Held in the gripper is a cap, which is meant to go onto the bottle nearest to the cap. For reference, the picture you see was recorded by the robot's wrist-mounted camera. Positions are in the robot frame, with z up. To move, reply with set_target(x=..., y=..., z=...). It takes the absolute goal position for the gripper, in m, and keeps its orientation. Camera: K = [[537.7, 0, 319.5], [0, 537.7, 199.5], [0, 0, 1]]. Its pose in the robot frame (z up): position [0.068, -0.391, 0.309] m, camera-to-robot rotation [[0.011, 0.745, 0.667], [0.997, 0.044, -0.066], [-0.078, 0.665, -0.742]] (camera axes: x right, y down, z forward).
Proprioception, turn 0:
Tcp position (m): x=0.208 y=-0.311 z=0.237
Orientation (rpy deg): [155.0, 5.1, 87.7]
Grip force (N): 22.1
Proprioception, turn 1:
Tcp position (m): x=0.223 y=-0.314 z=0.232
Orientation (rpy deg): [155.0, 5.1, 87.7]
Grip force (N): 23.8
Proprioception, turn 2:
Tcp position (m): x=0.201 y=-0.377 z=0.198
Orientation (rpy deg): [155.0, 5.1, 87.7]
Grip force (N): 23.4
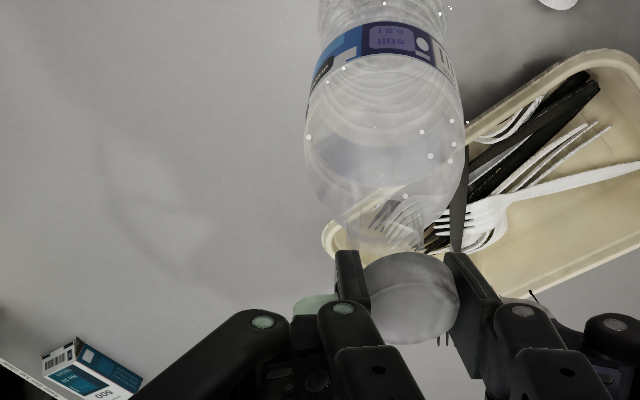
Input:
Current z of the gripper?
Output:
0.198 m
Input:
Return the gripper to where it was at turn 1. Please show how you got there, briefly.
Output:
Now at x=0.201 y=-0.377 z=0.198
Move by x=0.022 y=0.063 z=0.034
x: 0.201 + 0.022 = 0.223
y: -0.377 + 0.063 = -0.314
z: 0.198 + 0.034 = 0.232
Answer: set_target(x=0.223, y=-0.314, z=0.232)
